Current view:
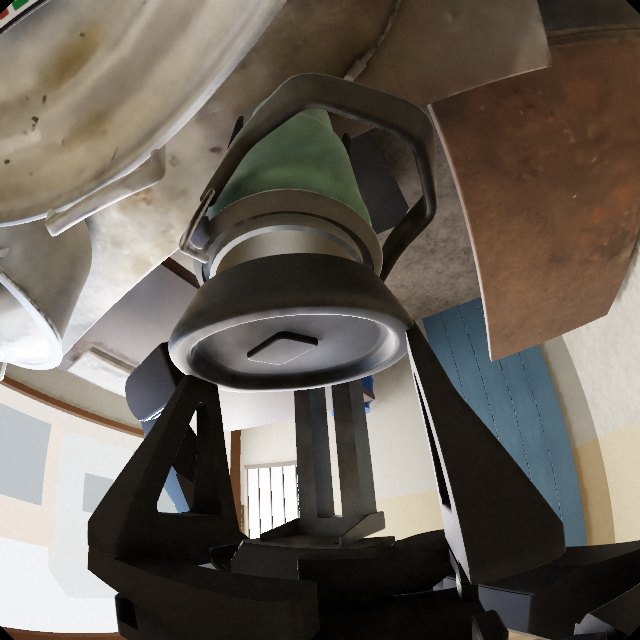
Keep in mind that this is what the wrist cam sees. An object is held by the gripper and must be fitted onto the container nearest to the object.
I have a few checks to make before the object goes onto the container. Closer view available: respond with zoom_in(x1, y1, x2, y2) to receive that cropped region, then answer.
zoom_in(100, 130, 420, 450)
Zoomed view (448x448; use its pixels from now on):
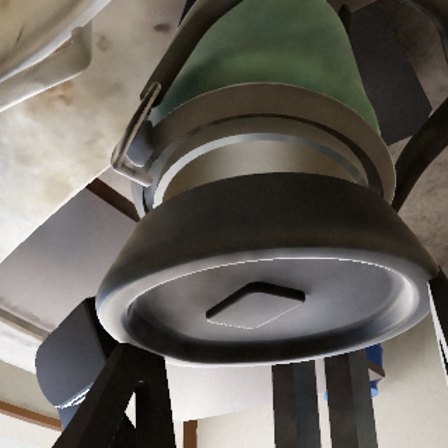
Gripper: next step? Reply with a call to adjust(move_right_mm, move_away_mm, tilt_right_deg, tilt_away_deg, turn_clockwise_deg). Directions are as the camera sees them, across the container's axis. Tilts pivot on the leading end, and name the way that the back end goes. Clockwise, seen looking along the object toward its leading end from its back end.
adjust(0.3, 7.0, -3, -7, 0)
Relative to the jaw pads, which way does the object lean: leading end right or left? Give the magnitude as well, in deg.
Left, 0.5°
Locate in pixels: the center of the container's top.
(262, 220)
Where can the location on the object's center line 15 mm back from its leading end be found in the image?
(265, 312)
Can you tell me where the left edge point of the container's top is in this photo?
(154, 222)
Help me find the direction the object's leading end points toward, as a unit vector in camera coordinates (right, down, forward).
[-0.11, -0.89, 0.43]
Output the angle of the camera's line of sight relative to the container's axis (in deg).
50.1°
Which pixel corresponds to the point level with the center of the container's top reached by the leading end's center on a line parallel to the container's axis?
(261, 205)
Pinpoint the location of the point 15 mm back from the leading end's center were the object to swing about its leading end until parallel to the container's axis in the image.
(262, 309)
